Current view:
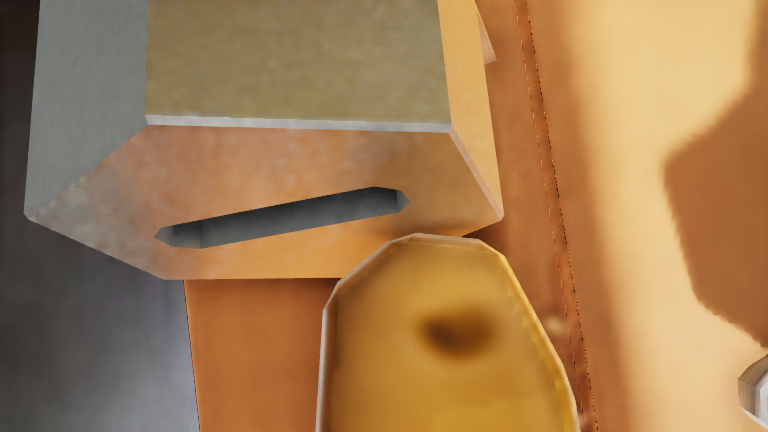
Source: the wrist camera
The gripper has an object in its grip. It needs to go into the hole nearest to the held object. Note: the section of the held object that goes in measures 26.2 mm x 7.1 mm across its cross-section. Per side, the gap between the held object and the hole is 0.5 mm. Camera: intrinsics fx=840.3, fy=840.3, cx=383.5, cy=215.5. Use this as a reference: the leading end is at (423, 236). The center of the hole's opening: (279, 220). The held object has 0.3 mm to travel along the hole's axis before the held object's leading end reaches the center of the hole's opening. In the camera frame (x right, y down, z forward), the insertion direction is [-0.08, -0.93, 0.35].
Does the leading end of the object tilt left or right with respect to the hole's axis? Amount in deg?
Left, 1 deg
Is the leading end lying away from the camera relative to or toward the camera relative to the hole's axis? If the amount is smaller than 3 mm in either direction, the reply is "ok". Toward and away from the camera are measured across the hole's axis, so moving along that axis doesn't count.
Away
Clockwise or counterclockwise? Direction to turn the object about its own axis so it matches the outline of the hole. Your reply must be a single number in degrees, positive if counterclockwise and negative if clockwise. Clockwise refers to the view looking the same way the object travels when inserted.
+13
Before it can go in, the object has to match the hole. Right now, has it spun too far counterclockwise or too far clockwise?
clockwise
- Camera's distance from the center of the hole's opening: 8.7 cm
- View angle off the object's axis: 71 deg
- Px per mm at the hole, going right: 9.8
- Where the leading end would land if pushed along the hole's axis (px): (423, 234)
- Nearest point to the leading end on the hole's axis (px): (279, 222)
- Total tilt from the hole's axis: 1 deg
